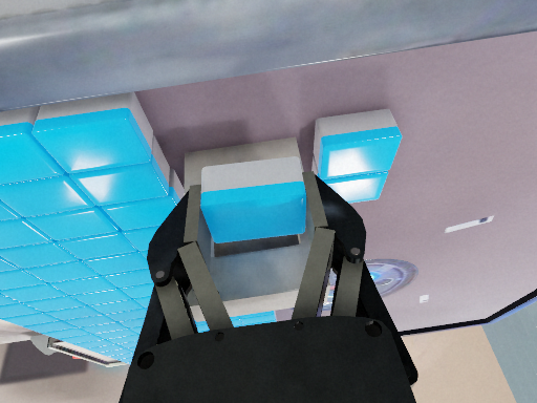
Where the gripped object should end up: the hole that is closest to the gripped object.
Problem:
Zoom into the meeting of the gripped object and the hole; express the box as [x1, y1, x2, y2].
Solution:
[160, 70, 370, 280]
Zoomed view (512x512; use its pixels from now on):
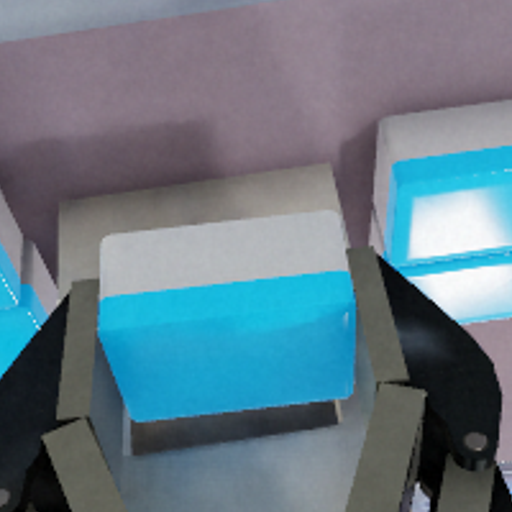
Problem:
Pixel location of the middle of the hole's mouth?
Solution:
(226, 388)
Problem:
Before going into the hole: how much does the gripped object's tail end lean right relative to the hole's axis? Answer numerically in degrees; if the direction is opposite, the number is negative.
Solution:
1
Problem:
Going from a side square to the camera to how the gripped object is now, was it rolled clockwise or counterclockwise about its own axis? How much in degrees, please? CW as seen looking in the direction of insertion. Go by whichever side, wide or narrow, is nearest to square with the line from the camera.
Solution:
clockwise, 4°
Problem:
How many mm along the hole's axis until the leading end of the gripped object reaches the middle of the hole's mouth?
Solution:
8.4 mm
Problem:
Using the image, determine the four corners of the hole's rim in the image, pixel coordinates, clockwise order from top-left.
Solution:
(118, 354), (323, 324), (343, 425), (121, 458)
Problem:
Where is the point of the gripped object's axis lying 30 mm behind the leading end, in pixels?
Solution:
(225, 285)
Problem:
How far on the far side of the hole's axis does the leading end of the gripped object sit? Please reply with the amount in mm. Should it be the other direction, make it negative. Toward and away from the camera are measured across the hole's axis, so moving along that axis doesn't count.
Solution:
1.1
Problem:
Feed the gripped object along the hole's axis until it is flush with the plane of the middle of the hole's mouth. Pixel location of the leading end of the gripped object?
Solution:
(241, 381)
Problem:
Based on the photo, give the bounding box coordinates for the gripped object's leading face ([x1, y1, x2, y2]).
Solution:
[132, 308, 353, 425]
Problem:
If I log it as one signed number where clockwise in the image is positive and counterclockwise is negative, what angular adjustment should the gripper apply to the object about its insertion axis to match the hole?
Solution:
-2°
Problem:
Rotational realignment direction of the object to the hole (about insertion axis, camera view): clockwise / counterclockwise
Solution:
counterclockwise
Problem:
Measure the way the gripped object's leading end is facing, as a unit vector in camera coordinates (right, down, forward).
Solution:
[0.07, 0.60, 0.80]
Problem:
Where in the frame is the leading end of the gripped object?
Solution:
(238, 364)
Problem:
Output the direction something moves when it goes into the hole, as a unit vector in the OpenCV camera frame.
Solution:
[0.07, 0.54, 0.84]
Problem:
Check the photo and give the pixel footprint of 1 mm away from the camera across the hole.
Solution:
3.6
